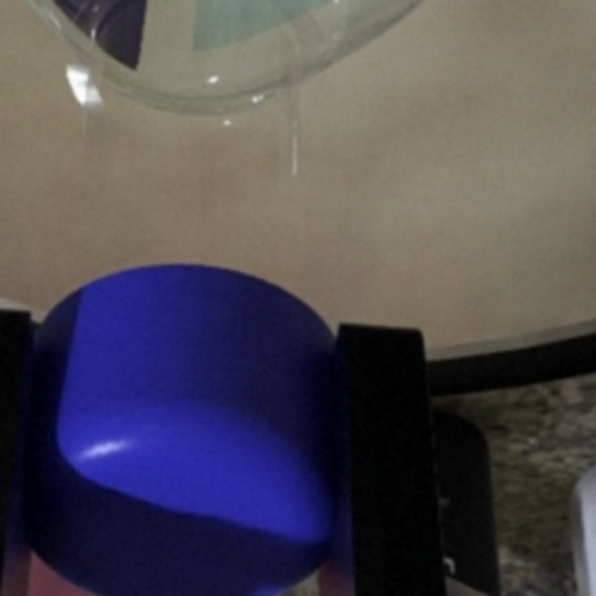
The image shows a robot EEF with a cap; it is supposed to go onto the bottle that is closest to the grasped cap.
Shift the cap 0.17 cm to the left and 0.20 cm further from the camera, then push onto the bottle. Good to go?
Not yet. Swing the cap's rear end 8 degrees further from the camera, pivoting on its leading end. Then make that move, and slide it straight on.

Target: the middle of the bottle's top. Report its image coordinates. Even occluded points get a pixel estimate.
(188, 152)

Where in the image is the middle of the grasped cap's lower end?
(186, 373)

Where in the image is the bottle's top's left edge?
(77, 144)

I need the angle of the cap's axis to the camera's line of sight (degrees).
49 degrees

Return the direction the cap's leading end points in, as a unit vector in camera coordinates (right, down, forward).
[0.06, -0.73, 0.68]

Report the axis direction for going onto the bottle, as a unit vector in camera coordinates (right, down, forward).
[0.07, -0.81, 0.58]

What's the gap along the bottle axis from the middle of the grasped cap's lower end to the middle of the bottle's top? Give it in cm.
3.15 cm

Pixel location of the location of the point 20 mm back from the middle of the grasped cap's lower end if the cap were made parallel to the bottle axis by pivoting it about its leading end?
(172, 557)

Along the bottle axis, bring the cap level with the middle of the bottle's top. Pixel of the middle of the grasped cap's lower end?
(204, 142)
